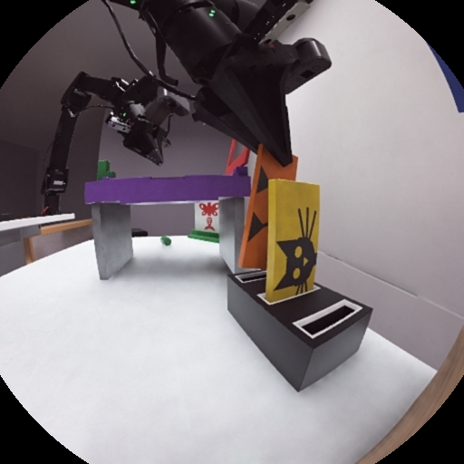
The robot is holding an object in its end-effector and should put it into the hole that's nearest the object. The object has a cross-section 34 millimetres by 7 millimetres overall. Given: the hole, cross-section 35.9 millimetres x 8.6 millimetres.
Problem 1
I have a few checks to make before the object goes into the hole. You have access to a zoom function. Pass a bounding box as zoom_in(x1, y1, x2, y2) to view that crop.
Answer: zoom_in(180, 140, 350, 310)
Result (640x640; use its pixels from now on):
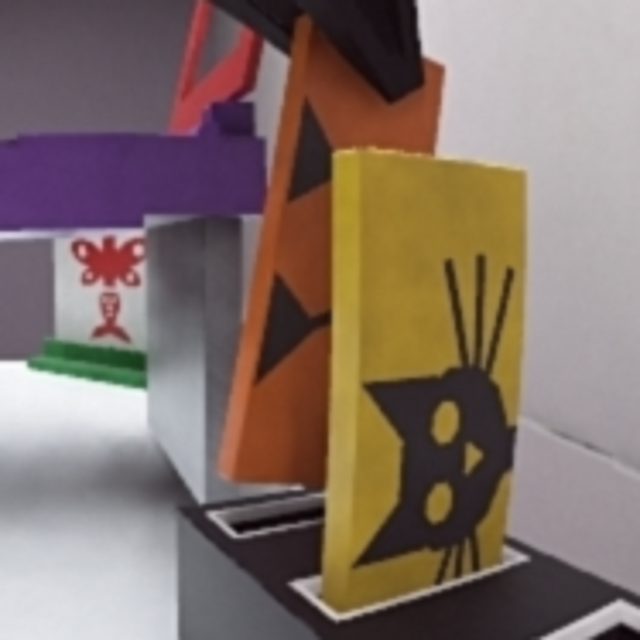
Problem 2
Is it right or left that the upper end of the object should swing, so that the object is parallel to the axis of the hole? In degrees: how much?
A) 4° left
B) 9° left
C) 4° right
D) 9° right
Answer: B
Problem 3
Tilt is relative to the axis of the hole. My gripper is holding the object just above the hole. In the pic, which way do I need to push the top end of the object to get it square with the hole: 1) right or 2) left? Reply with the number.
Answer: 2
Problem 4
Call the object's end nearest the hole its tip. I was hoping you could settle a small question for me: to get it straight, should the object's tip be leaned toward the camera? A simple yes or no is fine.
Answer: No
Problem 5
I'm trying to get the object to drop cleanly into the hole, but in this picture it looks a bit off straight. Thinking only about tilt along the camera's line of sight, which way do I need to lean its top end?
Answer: Toward the camera
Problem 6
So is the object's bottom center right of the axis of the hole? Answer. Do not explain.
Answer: No
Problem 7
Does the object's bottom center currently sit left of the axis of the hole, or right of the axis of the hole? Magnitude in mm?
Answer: 3 mm left
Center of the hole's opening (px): (312, 508)
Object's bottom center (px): (299, 482)
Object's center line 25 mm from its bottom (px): (323, 359)
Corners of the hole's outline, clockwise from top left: (216, 514), (372, 487), (401, 501), (239, 533)
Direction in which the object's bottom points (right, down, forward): [-0.18, 0.98, 0.05]
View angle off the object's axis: 78°
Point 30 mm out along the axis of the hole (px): (317, 363)
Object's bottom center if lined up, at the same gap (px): (313, 480)
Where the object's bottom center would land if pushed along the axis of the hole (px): (298, 510)
